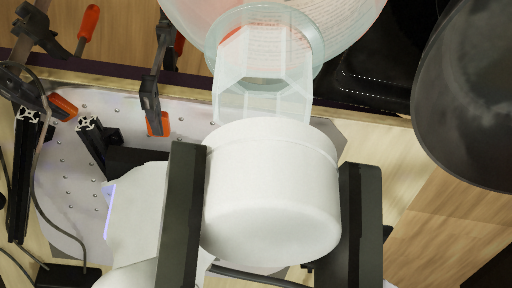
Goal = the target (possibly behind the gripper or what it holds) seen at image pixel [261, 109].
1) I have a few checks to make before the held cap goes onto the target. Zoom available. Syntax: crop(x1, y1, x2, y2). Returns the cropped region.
crop(140, 40, 380, 280)
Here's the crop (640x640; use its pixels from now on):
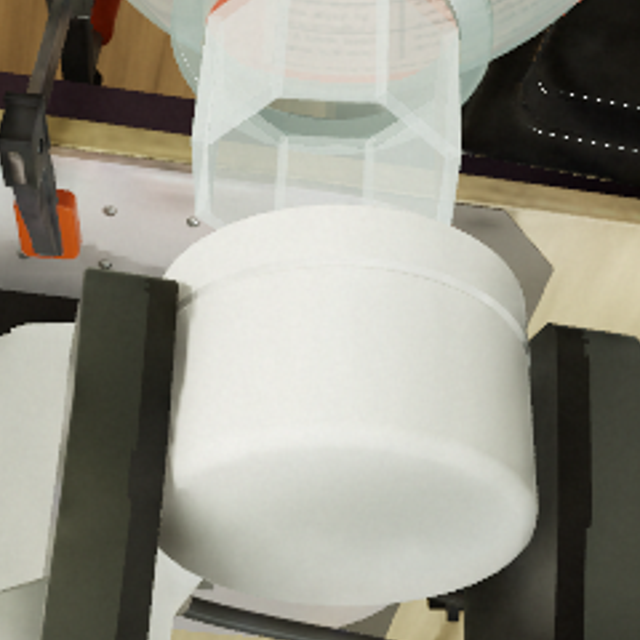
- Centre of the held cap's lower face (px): (340, 315)
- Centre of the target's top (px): (324, 185)
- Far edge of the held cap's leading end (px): (335, 408)
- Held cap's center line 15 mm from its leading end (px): (336, 473)
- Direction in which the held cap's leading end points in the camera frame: [0.03, -0.81, 0.58]
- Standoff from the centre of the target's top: 15 mm
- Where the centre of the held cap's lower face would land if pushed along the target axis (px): (344, 187)
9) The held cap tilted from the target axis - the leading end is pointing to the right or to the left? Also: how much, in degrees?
1 deg left
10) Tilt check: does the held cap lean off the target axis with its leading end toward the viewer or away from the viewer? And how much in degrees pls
4 deg toward
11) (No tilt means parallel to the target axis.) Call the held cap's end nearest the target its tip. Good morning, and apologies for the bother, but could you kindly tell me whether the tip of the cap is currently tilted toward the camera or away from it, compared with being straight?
Toward
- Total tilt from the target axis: 4 deg
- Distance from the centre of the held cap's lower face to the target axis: 2 mm
